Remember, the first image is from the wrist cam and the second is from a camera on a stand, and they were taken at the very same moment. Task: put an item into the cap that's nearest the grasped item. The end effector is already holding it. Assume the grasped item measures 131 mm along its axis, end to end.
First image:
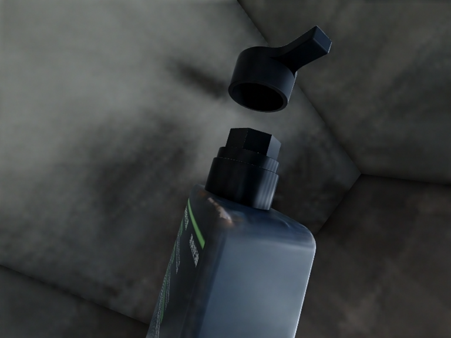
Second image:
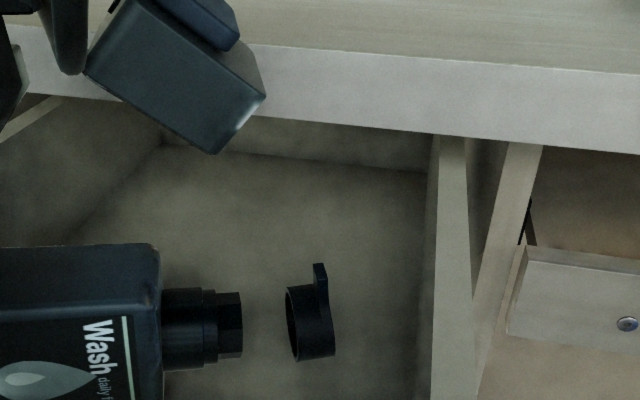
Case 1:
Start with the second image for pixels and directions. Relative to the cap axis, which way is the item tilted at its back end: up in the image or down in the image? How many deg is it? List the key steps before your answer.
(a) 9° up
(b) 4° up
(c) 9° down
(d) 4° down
Leading end at (239, 324)
50 mm back along its center line: (103, 334)
If it were straight, that would be at (105, 345)
The difference has a component of 10.7 px up in the image
At about 2.75 px/mm, that's 10.7 / 2.75 = 3.9 mm
Its back end leans asin(3.9 / 50) = 4° that way, so its leading end points down in the image
=> b
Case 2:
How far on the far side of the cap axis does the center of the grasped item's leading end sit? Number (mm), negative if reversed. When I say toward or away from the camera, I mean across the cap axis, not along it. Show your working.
The second image: leading end at (239, 324), cap at (291, 324)
The first image: leading end at (253, 138), cap at (256, 99)
Let g be the gap along the axis, d the offset away from the second image's camera, and s the offset downward in the second image
s ≈ -3.1 mm
In the second image it looks 19.9 mm out along the axis: 0.99 g + 0.12 d = 19.9
In the first image it looks 4.1 mm across the axis (right is positive): -0.9 d + 0.43 s = 4.1
Solving: g = 20.8 mm, d = -6.0 mm
=> -6.0
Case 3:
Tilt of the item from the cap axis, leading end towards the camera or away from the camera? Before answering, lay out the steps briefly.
If it were straight, the item would be seen about 88° from end-on
It's seen about 85° from end-on
Its back end leans 88 - 85 = 3° towards the camera, so its leading end points away from the camera
=> Away
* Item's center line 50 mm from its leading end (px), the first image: (223, 243)
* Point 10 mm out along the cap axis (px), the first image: (250, 118)
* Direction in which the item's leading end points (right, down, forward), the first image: [0.28, -0.96, 0.06]
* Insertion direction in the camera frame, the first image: [0.29, -0.96, -0.03]
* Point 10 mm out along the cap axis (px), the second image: (266, 328)
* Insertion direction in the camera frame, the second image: [0.97, -0.11, 0.20]
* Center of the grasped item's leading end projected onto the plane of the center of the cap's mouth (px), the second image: (291, 316)
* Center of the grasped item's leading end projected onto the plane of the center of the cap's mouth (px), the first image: (266, 96)
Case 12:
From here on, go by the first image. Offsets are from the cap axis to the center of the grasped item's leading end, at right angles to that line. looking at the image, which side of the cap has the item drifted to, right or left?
right
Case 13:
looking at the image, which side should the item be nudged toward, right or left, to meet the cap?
left
